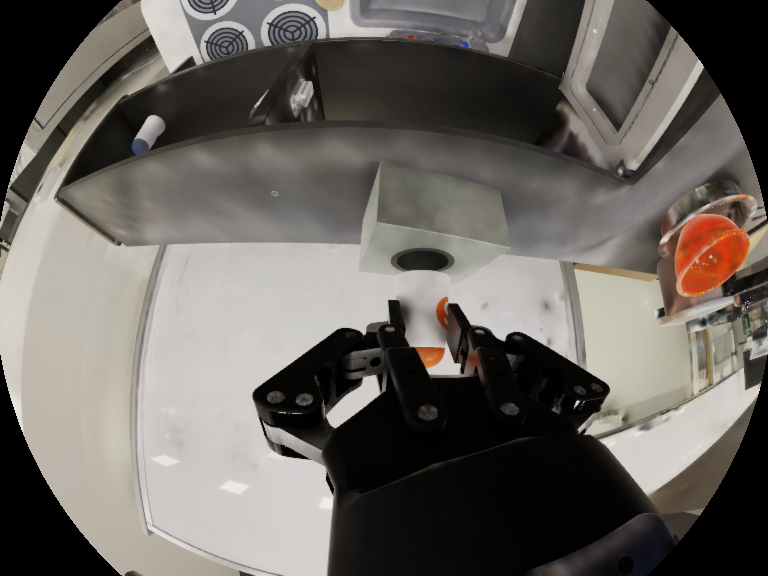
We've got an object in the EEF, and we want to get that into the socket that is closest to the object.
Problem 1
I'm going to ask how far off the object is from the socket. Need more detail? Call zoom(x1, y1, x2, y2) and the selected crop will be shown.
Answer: zoom(330, 220, 510, 400)
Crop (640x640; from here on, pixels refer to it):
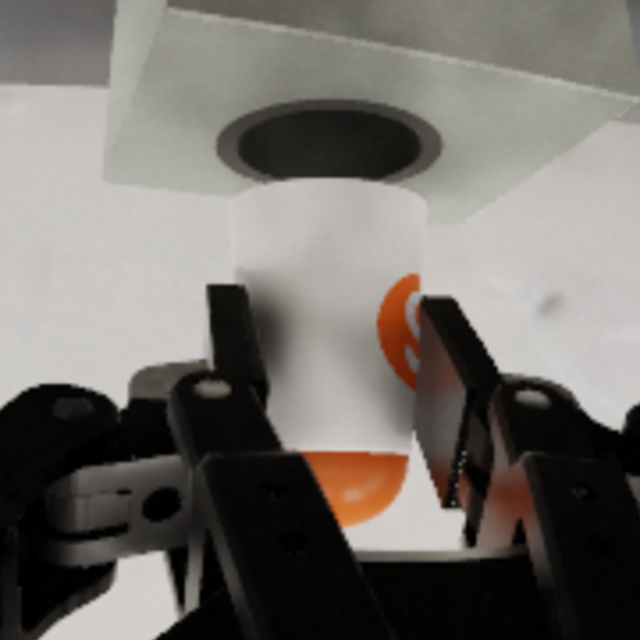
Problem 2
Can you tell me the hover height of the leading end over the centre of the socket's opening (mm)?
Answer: 17.3 mm
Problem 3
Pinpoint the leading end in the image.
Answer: (327, 209)
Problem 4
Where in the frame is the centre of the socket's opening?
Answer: (329, 150)
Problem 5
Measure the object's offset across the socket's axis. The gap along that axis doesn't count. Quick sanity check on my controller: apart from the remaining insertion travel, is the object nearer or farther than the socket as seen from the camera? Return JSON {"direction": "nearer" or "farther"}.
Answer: {"direction": "nearer"}
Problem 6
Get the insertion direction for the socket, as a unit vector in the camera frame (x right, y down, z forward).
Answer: [0.04, -0.95, 0.31]
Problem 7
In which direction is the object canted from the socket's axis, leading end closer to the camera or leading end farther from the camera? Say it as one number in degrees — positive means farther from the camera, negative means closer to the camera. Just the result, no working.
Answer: -4
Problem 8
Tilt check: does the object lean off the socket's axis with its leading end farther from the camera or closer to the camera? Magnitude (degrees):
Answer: Closer, 4°
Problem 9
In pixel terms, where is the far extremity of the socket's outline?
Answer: (329, 184)
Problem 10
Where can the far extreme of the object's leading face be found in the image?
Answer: (328, 235)
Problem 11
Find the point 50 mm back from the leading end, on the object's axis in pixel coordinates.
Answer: (323, 486)
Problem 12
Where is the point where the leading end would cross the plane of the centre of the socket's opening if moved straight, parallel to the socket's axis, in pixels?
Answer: (327, 123)
